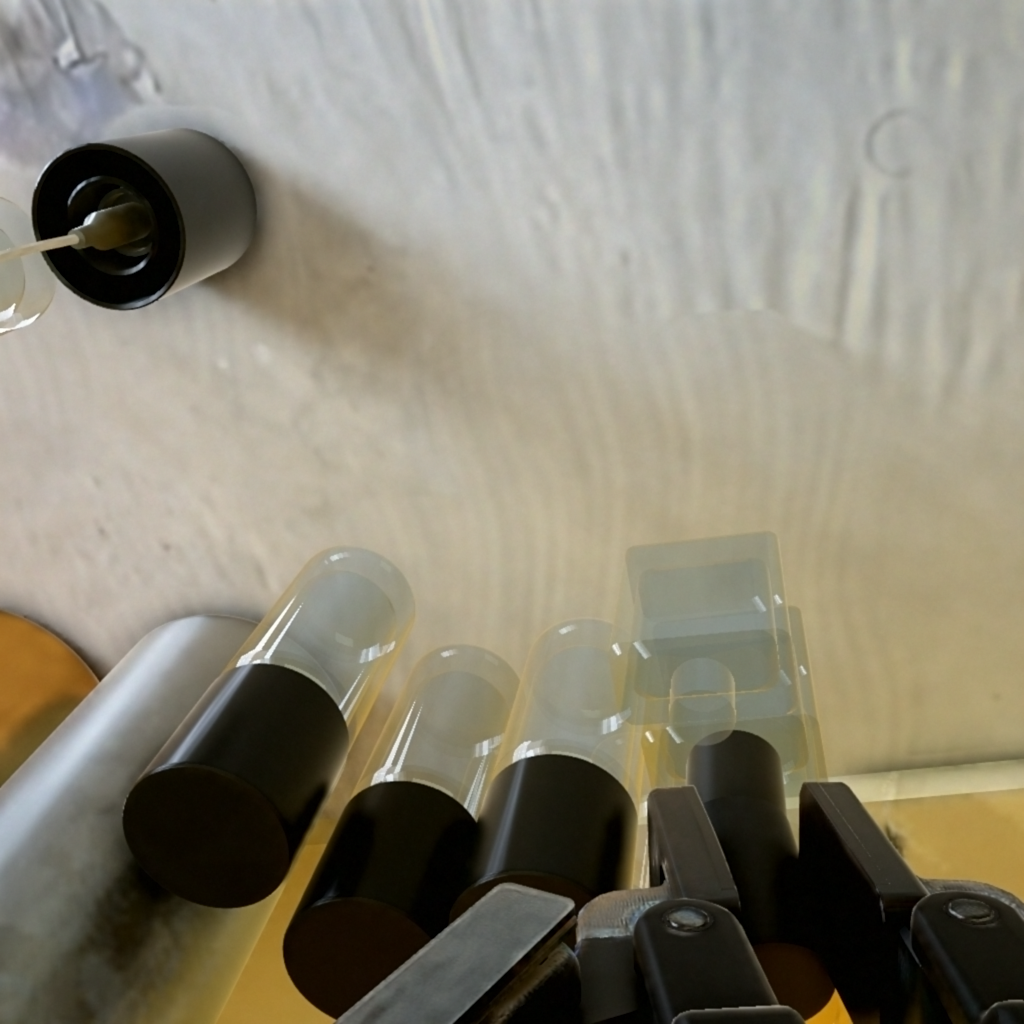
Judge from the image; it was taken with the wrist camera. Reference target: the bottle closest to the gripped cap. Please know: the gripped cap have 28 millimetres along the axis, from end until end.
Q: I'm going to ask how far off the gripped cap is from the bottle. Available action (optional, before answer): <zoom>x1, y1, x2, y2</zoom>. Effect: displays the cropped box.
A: <zoom>470, 534, 960, 1024</zoom>
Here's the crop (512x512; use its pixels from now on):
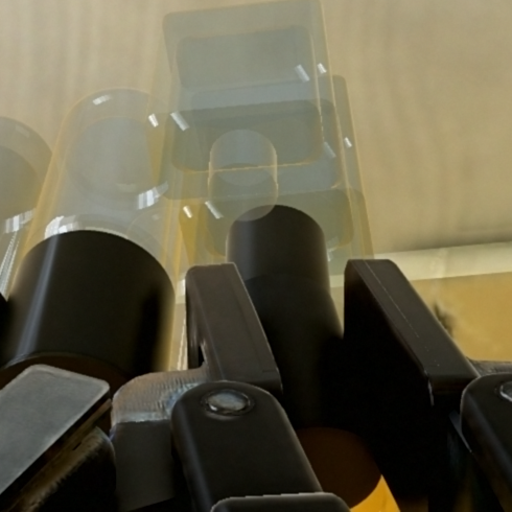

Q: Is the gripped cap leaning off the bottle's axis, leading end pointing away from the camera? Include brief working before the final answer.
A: Leading end at (273, 320)
20 mm back along its center line: (300, 429)
If it were straight, that would be at (275, 417)
The difference has a component of 12.6 px away from the camera
At about 5.61 px/mm, that's 12.6 / 5.61 = 2.2 mm
Its tail end leans asin(2.2 / 20) = 6° that way, so its leading end points toward the camera
Answer: no

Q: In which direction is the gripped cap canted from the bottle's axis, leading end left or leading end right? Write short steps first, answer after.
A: Leading end at (273, 320)
20 mm back along its center line: (300, 429)
If it were straight, that would be at (275, 417)
The difference has a component of 25.4 px right
At about 7.46 px/mm, that's 25.4 / 7.46 = 3.4 mm
Its tail end leans asin(3.4 / 20) = 10° that way, so its leading end points left
Answer: left

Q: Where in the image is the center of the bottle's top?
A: (242, 192)

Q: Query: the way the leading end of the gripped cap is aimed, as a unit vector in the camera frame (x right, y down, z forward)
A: [-0.01, -0.49, 0.87]

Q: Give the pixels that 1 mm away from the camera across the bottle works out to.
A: 4.7

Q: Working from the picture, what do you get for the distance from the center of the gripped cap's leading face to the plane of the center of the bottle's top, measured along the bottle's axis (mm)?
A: 33.4 mm

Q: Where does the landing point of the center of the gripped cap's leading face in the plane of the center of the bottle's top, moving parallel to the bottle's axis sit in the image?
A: (270, 196)
